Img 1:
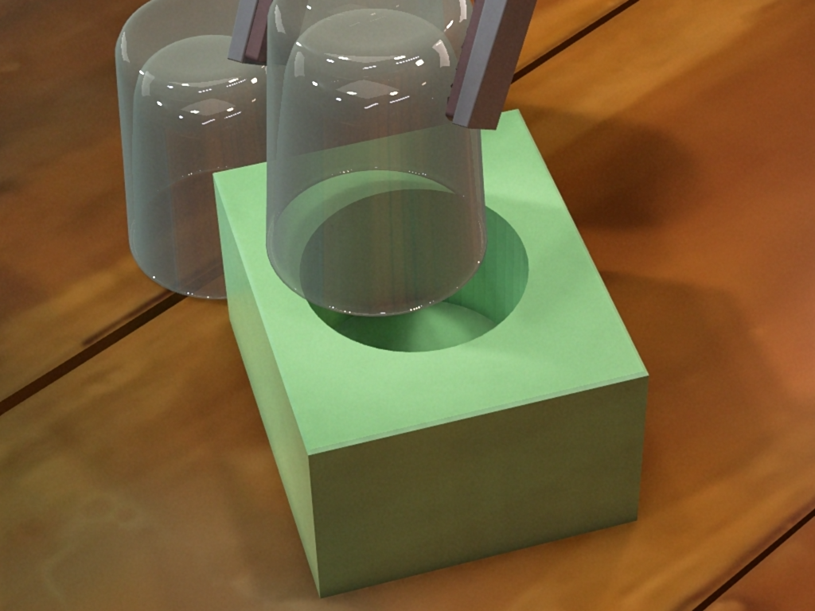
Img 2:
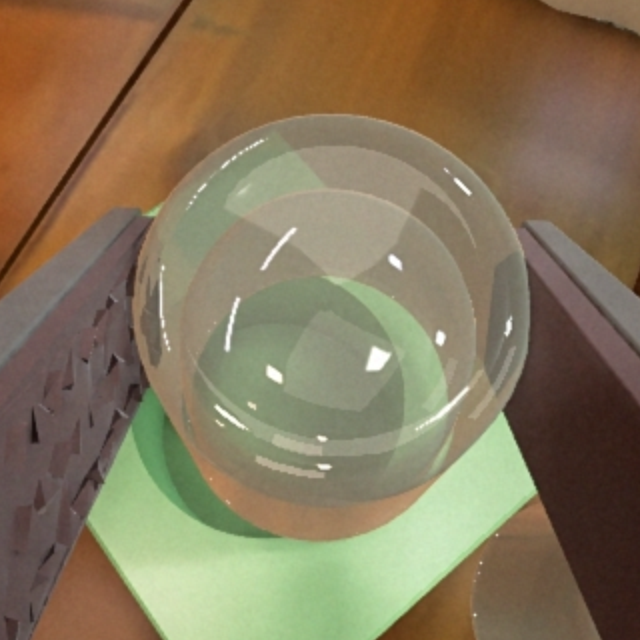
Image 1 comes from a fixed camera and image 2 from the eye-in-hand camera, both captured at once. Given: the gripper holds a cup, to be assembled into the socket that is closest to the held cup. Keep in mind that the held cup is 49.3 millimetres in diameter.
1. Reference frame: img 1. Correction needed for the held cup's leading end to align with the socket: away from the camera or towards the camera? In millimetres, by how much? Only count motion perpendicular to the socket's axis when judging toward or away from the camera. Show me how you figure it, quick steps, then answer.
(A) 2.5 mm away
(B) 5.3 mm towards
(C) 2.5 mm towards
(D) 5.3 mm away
Img 1: lower end at [376, 241], socket at [414, 267]
Img 2: lower end at [319, 397], socket at [268, 393]
Let g be the gap along the axis, d the offset away from img 1's camera, and s the offset to the right in img 1
s ≈ -8.1 mm
In img 1 it looks 6.2 mm out along the axis: 0.7 g + 0.71 d + 0.01 s = 6.2
In img 2 it looks -2.4 mm out along the axis: 0.22 g - 0.95 d - 0.23 s = -2.4
Solving: g = 3.6 mm, d = 5.3 mm
=> B
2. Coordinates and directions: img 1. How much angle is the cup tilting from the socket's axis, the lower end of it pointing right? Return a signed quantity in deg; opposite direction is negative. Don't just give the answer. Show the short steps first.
Lower end at [376, 241]
50 mm back along its center line: [372, 64]
If it were straight, that would be at [368, 69]
The difference has a component of 3.6 px right
At about 4.83 px/mm, that's 3.6 / 4.83 = 0.7 mm
Its rear end leans asin(0.7 / 50) = 1° that way, so its lower end points left
=> -1
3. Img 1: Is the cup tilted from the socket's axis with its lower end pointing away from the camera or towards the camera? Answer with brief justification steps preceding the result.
Lower end at [376, 241]
50 mm back along its center line: [372, 64]
If it were straight, that would be at [368, 69]
The difference has a component of 4.2 px away from the camera
At about 3.14 px/mm, that's 4.2 / 3.14 = 1.3 mm
Its rear end leans asin(1.3 / 50) = 1° that way, so its lower end points towards the camera
=> towards
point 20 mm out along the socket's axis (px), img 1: [412, 202]
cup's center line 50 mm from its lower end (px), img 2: [329, 320]
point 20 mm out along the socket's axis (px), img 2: [263, 366]
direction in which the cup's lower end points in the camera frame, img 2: [-0.03, 0.33, 0.94]
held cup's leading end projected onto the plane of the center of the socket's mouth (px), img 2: [319, 401]
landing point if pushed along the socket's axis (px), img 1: [377, 252]
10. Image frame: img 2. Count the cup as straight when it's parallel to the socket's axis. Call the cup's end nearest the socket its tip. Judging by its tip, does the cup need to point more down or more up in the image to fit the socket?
down
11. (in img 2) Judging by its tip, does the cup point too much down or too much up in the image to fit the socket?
up
